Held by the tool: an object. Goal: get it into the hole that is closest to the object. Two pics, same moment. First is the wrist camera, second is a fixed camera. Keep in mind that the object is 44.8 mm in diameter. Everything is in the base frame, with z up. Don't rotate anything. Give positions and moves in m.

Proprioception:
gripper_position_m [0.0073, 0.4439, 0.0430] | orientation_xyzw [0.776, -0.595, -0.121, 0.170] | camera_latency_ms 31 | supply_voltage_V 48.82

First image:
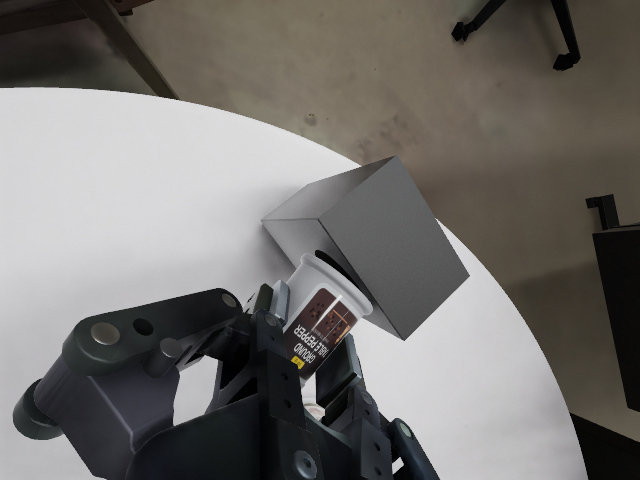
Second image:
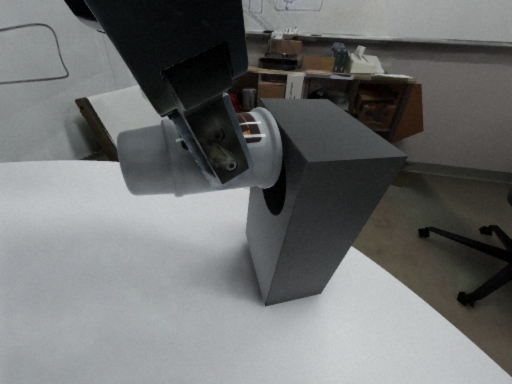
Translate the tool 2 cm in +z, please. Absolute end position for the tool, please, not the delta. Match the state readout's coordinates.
[0.0073, 0.4439, 0.0630]
